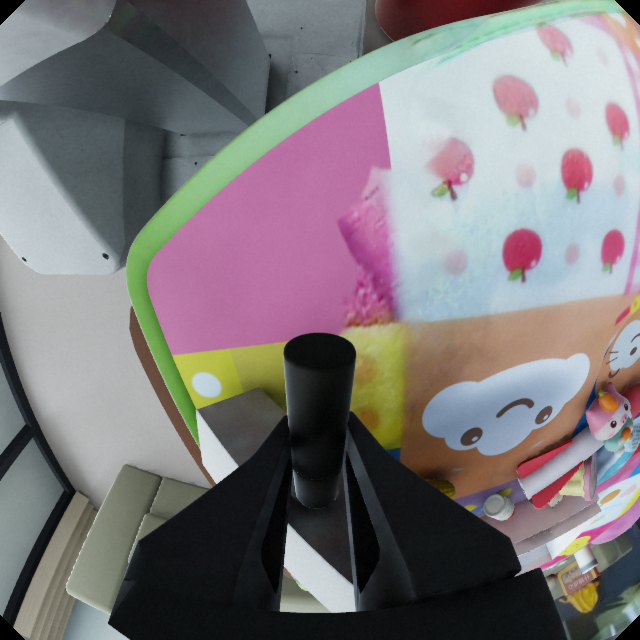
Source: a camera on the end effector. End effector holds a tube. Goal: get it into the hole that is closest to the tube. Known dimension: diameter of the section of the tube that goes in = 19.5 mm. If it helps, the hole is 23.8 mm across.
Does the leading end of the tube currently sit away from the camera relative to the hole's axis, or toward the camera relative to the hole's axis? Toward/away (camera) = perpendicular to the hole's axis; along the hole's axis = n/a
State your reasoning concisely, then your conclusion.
Leading end at (316, 492), hole at (313, 485)
Gap along the axis ≈ 2.3 mm
Pushed straight in, it lands at (315, 494)
Its miss has a component of 8.5 px toward the camera
Scale that way ≈ 1.78 px/mm
Offset = 8.5 / 1.78 = 4.8 mm
Answer: toward

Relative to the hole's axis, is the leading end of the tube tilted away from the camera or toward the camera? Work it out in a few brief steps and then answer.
Leading end at (316, 492)
50 mm back along its center line: (318, 412)
If it were straight, that would be at (342, 414)
The difference has a component of 4.1 px toward the camera
At about 2.03 px/mm, that's 4.1 / 2.03 = 2.0 mm
Its rear end leans asin(2.0 / 50) = 2° that way, so its leading end points away from the camera
Answer: away

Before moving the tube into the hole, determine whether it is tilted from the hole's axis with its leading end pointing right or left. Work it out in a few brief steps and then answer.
Leading end at (316, 492)
50 mm back along its center line: (318, 412)
If it were straight, that would be at (342, 414)
The difference has a component of 23.2 px left
At about 3.05 px/mm, that's 23.2 / 3.05 = 7.6 mm
Its rear end leans asin(7.6 / 50) = 9° that way, so its leading end points right
Answer: right
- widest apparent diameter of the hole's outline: 52 px
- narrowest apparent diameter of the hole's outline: 41 px
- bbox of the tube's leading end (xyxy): [295, 476, 336, 509]
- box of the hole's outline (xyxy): [287, 465, 339, 507]
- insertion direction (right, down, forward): [-0.18, 0.89, 0.43]
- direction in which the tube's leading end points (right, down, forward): [-0.02, 0.90, 0.43]
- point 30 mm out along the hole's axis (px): (326, 445)
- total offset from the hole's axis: 5.2 mm
